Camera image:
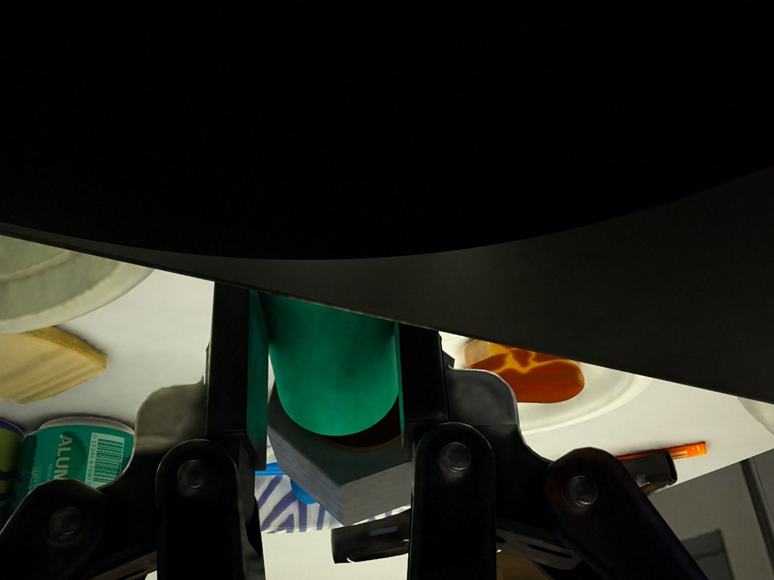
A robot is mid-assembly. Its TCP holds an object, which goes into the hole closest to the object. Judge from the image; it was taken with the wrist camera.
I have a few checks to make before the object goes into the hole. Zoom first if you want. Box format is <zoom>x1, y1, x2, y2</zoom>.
<zoom>140, 210, 460, 530</zoom>
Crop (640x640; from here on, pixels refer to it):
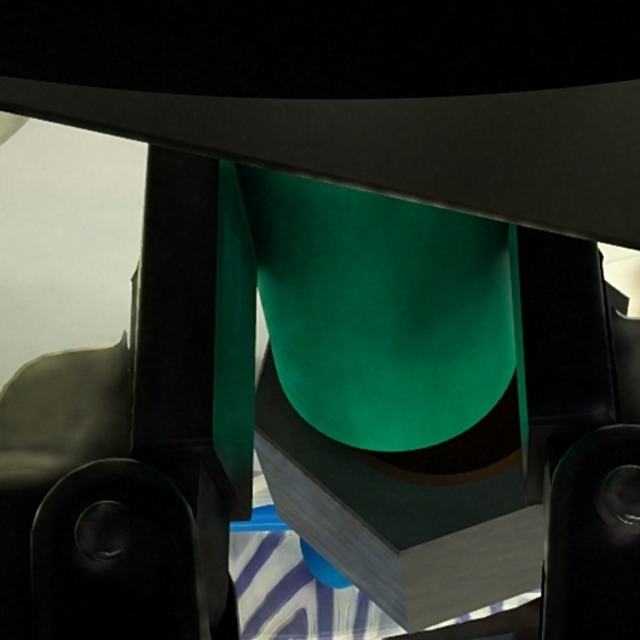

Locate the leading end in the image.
(397, 345)

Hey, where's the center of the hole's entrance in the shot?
(442, 356)

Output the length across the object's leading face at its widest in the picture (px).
243 px

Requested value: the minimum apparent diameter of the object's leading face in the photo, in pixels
203 px

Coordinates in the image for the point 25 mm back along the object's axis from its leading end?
(382, 213)

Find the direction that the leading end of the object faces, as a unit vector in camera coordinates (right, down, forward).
[0.02, 0.64, 0.76]

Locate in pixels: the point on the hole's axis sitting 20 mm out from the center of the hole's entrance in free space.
(440, 287)

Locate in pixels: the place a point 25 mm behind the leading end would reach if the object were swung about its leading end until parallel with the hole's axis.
(388, 248)

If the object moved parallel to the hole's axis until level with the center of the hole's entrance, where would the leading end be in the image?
(401, 385)

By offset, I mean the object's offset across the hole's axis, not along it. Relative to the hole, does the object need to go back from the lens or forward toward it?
Back from the lens, 3 mm.

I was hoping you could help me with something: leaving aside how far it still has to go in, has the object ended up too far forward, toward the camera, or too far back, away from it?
forward

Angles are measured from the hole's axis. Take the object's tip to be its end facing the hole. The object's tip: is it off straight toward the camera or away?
Toward, by 10°.

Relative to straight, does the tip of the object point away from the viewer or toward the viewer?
toward
